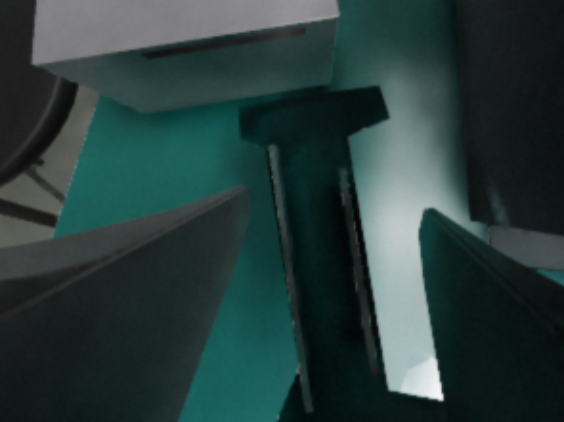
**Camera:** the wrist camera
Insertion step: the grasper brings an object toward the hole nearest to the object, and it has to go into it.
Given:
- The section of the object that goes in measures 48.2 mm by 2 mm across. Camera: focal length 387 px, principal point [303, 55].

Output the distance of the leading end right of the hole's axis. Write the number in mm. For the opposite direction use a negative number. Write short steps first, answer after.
Leading end at [308, 94], hole at [225, 43]
Gap along the axis ≈ 17.7 mm
Pushed straight in, it lands at [300, 45]
Its miss has a component of 73.7 px right
Scale that way ≈ 3.02 px/mm
Offset = 73.7 / 3.02 = 24.4 mm
=> 24.4
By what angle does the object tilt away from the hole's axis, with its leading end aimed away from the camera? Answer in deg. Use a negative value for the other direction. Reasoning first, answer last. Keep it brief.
If it were straight, the object would be seen about 77° from end-on
It's seen about 71° from end-on
Its back end leans 77 - 71 = 6° toward the camera, so its leading end points away from the camera
=> 6
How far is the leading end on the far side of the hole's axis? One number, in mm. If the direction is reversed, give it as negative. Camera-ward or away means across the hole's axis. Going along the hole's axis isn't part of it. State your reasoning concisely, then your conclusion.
Leading end at [308, 94], hole at [225, 43]
Gap along the axis ≈ 17.7 mm
Pushed straight in, it lands at [300, 45]
Its miss has a component of 11.4 px away from the camera
Scale that way ≈ 1.11 px/mm
Offset = 11.4 / 1.11 = 10.3 mm
=> 10.3
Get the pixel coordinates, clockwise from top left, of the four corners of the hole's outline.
[139, 53], [305, 27], [306, 34], [147, 59]
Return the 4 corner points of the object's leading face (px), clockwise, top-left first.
[238, 105], [378, 81], [377, 83], [239, 107]
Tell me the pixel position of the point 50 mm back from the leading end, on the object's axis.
[335, 262]
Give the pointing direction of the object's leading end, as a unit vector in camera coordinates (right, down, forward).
[-0.15, -0.89, 0.43]
